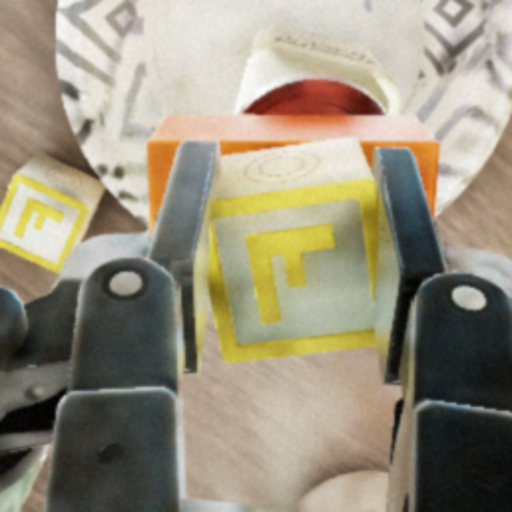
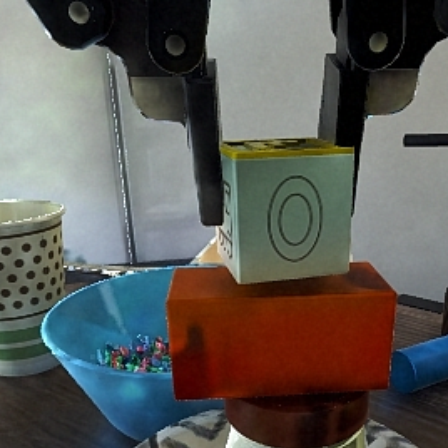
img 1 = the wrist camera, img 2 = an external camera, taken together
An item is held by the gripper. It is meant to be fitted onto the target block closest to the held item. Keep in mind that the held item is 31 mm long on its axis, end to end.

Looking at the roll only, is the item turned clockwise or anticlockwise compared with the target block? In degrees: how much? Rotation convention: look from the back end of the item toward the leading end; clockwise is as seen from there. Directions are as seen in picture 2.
9° anticlockwise

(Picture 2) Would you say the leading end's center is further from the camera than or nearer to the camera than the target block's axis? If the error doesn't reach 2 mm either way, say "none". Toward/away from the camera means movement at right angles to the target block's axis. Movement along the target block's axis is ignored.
none

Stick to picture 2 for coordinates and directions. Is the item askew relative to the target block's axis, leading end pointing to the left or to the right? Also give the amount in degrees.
1° right

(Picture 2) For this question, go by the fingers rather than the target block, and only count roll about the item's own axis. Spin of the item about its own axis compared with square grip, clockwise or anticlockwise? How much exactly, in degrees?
11° anticlockwise

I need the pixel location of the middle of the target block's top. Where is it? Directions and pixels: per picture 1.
x=290, y=209

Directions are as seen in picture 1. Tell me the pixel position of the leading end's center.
x=292, y=215

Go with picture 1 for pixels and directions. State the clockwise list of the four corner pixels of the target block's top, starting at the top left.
x=144, y=140, x=442, y=142, x=431, y=275, x=150, y=271

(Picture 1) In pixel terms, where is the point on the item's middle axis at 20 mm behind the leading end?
x=294, y=251

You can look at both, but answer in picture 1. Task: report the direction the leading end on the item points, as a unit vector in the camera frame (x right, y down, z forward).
[0.06, -0.34, 0.94]

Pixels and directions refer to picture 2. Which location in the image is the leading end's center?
x=279, y=263

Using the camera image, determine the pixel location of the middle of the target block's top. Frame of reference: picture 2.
x=278, y=278

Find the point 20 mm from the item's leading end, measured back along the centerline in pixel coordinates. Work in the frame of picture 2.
x=278, y=188

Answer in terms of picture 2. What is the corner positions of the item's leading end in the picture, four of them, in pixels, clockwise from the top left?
x=217, y=253, x=312, y=244, x=349, y=274, x=236, y=286

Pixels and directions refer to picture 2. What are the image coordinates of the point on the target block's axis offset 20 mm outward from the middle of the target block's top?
x=278, y=205

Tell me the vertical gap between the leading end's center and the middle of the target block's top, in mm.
4.4

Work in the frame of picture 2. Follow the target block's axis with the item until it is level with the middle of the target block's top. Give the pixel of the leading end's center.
x=279, y=278

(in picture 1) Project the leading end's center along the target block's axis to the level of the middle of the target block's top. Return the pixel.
x=292, y=208

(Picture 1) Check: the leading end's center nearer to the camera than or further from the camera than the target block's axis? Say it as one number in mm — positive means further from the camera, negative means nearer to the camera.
-0.1
